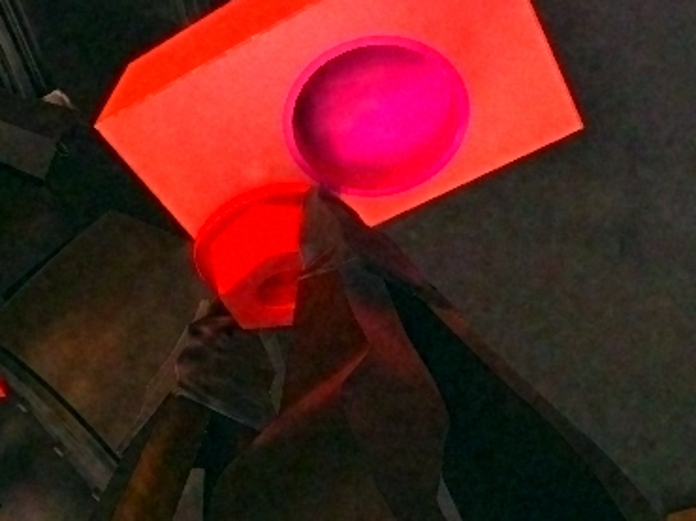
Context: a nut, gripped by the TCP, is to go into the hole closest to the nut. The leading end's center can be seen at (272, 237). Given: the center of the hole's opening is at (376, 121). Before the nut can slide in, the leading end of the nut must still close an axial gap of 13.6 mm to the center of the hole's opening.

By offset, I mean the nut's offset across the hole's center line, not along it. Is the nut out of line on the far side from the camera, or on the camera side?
On the far side from the camera, 18.2 mm.
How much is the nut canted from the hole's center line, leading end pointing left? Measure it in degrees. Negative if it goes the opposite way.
11
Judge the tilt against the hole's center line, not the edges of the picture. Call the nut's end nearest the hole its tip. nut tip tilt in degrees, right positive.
-11
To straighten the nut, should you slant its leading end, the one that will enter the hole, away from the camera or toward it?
away
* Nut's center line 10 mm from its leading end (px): (282, 276)
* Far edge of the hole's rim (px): (380, 189)
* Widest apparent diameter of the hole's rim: 169 px
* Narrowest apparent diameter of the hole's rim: 143 px
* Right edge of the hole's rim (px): (460, 112)
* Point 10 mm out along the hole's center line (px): (383, 146)
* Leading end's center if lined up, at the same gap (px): (385, 156)
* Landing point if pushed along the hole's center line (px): (273, 198)
